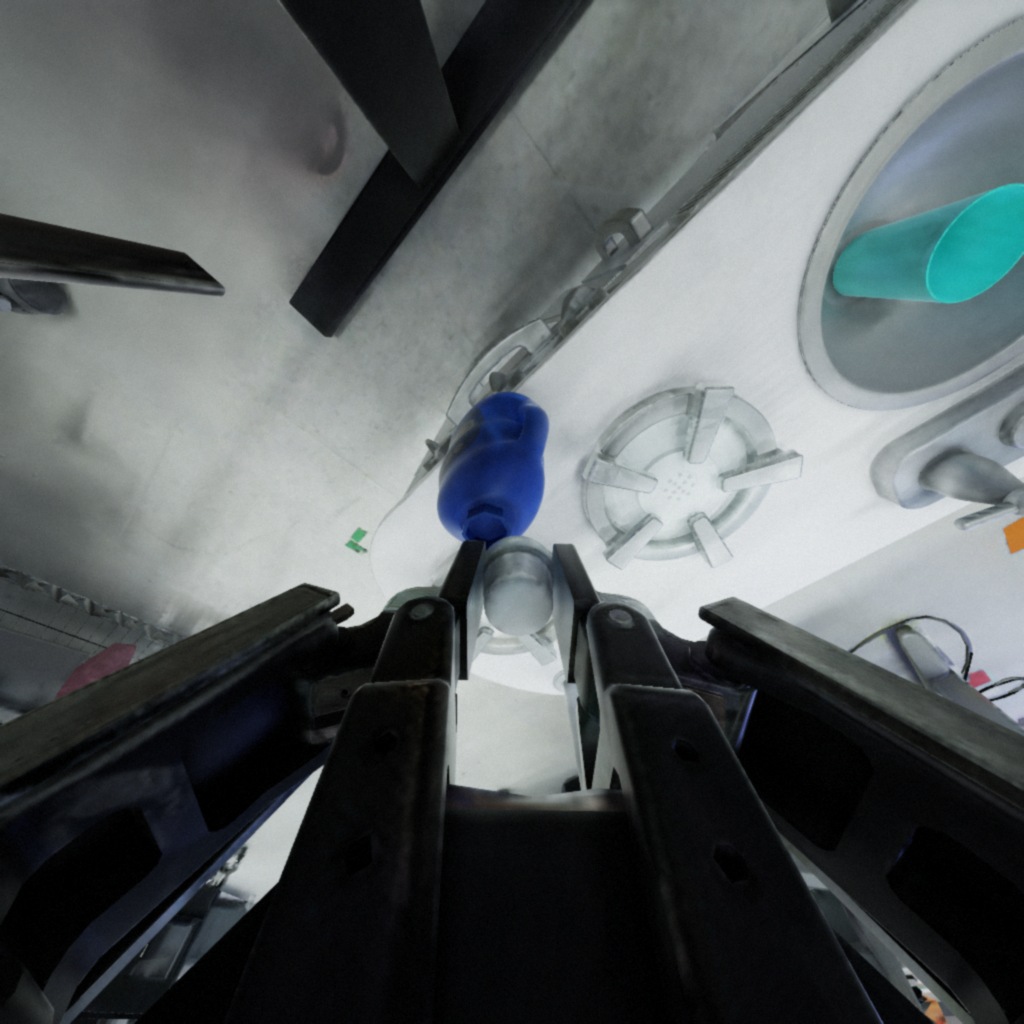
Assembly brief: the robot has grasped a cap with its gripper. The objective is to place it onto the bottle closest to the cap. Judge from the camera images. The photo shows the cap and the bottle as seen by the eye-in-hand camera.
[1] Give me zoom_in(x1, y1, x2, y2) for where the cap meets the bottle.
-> zoom_in(380, 470, 610, 700)
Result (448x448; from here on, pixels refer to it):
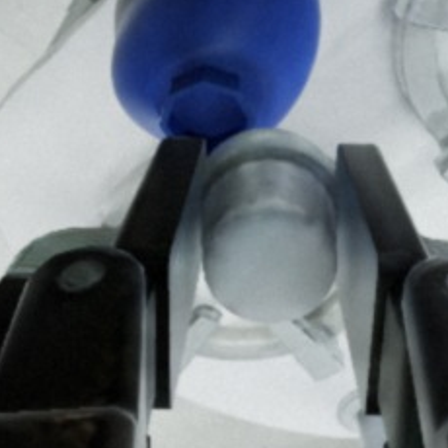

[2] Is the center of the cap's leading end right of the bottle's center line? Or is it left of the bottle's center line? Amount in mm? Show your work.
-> Leading end at (267, 192), bottle at (207, 123)
Gap along the axis ≈ 22.4 mm
Pushed straight on, it lands at (264, 120)
Its miss has a component of 57.1 px right
Scale that way ≈ 4.93 px/mm
Offset = 57.1 / 4.93 = 11.6 mm
Answer: 11.6 mm right

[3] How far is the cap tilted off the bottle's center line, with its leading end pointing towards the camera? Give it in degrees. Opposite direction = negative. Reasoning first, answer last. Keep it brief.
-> If it were straight, the cap would be seen about 40° from end-on
It's seen about 26° from end-on
Its rear end leans 40 - 26 = 14° closer to the camera, so its leading end points farther from the camera
Answer: -14

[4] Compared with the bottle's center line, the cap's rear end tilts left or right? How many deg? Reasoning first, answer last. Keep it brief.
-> Leading end at (267, 192)
20 mm back along its center line: (269, 254)
If it were straight, that would be at (271, 282)
The difference has a component of 2.9 px left
At about 6.86 px/mm, that's 2.9 / 6.86 = 0.4 mm
Its rear end leans asin(0.4 / 20) = 1° that way, so its leading end points right
Answer: 1° left

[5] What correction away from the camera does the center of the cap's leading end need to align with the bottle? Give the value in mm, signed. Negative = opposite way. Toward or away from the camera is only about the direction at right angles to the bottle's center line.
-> 1.1

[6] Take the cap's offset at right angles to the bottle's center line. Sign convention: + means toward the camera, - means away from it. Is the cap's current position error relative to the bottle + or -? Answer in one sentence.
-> The error is +.

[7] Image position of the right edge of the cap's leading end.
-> (338, 194)

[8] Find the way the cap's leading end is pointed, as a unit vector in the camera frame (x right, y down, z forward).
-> [0.00, -0.29, 0.96]

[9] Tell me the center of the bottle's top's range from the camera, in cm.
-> 13.4 cm

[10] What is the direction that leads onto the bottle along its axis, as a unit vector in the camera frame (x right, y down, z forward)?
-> [-0.01, -0.51, 0.86]
